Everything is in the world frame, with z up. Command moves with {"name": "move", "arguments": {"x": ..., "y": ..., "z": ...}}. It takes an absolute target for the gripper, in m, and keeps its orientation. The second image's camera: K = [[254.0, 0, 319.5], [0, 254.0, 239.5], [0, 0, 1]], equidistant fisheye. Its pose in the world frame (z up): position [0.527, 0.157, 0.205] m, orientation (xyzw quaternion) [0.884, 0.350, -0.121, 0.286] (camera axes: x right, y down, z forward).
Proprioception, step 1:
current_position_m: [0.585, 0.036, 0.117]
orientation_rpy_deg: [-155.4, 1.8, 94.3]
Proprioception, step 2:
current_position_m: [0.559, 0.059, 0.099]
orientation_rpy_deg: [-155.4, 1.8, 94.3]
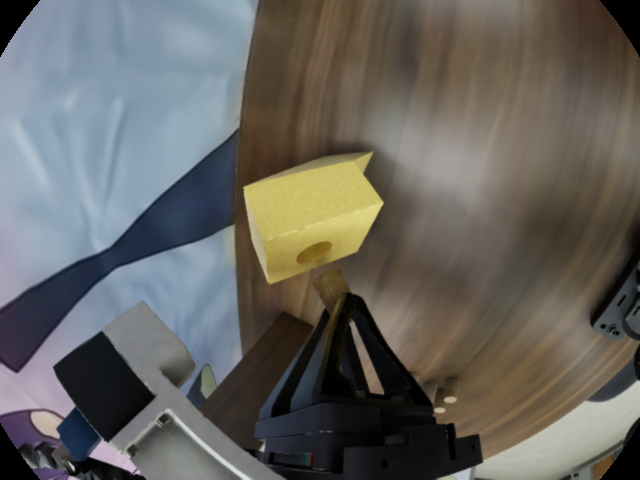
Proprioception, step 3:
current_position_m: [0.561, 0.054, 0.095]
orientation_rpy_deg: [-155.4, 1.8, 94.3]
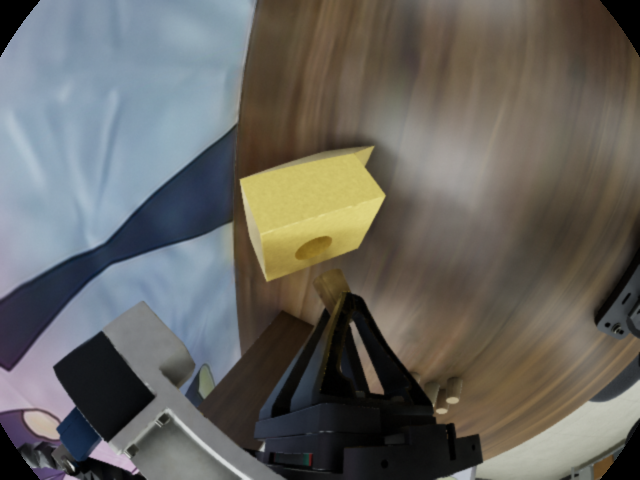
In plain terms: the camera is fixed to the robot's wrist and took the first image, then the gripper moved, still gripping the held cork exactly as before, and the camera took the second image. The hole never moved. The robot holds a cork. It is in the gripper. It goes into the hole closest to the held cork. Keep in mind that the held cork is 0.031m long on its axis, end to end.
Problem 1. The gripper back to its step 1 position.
{"name": "move", "arguments": {"x": 0.585, "y": 0.036, "z": 0.117}}
